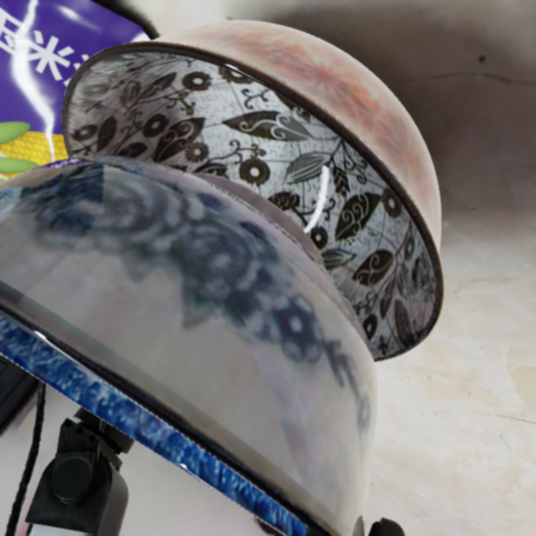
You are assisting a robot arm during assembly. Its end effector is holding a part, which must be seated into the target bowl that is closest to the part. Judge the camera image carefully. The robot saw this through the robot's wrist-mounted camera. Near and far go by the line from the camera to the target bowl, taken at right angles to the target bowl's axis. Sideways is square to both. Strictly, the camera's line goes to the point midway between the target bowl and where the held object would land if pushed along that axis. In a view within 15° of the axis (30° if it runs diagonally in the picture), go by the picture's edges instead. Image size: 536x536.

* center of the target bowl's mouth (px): [236, 238]
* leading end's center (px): [247, 237]
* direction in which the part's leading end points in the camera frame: [0.50, -0.77, 0.40]
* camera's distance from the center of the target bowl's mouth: 15.8 cm
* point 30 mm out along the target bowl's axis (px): [179, 321]
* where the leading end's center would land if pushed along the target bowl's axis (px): [254, 226]

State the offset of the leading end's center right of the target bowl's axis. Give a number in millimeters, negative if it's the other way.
2.1

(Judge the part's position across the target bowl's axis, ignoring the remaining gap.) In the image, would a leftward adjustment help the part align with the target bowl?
Yes

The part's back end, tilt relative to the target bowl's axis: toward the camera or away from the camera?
away

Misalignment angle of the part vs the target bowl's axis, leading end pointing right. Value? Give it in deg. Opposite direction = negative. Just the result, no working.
0.1

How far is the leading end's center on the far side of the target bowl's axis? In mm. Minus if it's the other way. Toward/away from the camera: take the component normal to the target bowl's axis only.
-10.9

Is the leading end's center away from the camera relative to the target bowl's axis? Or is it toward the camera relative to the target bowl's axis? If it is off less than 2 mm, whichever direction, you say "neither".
toward
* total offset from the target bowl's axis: 11.1 mm
